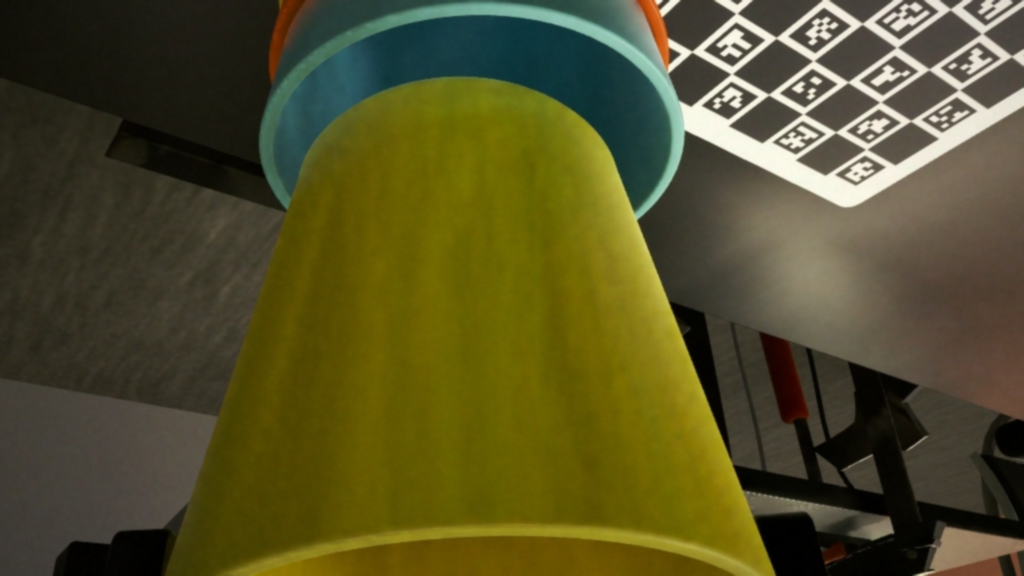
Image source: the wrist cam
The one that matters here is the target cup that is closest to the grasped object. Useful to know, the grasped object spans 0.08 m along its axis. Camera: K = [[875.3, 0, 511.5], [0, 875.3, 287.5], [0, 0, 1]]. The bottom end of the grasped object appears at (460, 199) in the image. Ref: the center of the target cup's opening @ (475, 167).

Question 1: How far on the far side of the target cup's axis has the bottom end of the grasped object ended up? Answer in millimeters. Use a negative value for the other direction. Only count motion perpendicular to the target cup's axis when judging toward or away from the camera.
+0.7

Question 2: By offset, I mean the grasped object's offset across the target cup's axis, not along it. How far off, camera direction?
0.7 mm too far from the camera.

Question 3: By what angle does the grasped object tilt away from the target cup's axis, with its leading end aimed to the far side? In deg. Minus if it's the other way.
+8.4

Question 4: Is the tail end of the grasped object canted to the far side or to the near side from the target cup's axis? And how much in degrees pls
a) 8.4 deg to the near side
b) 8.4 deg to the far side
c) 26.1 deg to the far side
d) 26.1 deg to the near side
a

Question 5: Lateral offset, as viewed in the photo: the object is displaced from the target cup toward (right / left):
Left

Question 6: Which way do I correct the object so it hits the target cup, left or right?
right
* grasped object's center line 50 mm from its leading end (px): (467, 441)
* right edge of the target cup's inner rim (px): (669, 159)
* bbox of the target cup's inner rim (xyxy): [273, 15, 670, 269]
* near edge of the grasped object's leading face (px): (453, 71)
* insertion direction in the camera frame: [-0.06, -0.86, 0.50]
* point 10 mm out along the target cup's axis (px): (477, 210)
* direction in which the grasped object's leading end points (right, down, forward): [-0.06, -0.78, 0.62]
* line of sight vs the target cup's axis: 51.7 deg
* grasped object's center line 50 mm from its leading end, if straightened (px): (470, 461)
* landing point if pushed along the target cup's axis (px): (459, 170)
